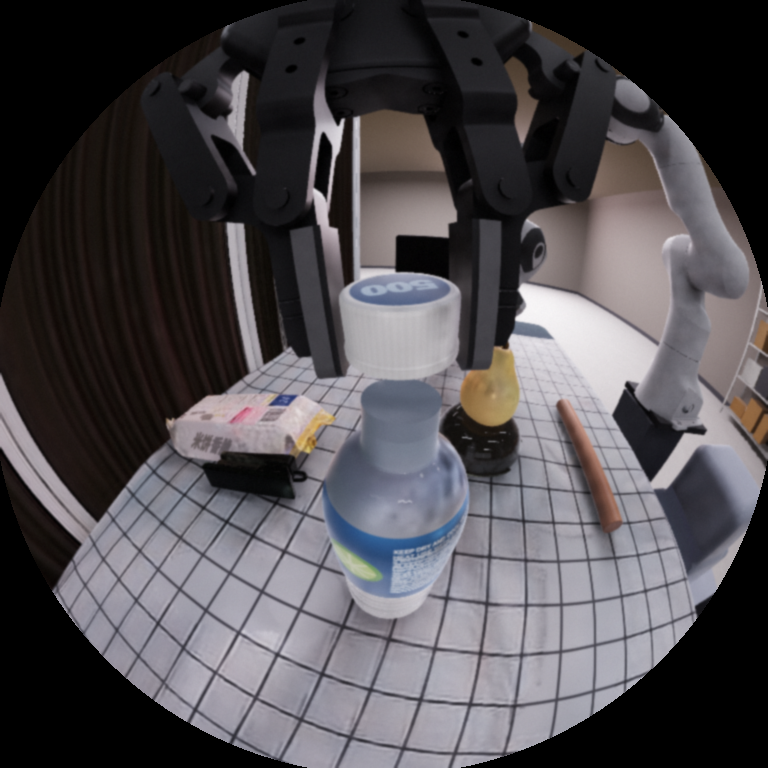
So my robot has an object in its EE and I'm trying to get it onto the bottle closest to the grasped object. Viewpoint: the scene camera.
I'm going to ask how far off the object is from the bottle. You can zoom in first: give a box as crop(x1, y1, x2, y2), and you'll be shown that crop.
crop(340, 250, 570, 480)
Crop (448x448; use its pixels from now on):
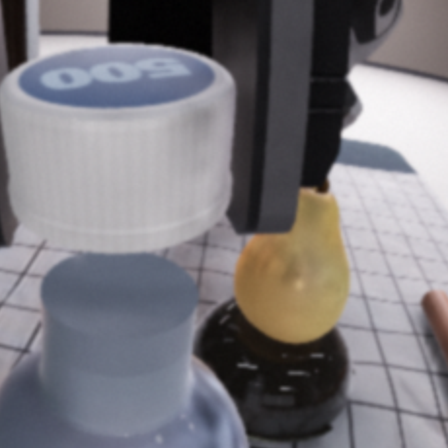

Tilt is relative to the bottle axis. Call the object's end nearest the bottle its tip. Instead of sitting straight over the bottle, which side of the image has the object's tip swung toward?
Right

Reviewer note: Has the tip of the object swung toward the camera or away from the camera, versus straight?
The tip has swung 8° away from the camera.

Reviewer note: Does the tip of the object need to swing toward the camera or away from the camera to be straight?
The tip needs to swing 8° toward the camera.

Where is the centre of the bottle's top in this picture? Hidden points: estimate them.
(119, 288)

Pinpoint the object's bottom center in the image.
(120, 187)

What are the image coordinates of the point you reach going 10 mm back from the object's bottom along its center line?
(118, 122)

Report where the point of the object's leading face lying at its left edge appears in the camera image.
(12, 188)

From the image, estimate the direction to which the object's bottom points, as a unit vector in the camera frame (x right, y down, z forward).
[0.06, 0.78, 0.62]

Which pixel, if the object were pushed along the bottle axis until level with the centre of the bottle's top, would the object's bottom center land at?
(116, 287)

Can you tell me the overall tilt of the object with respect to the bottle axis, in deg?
8
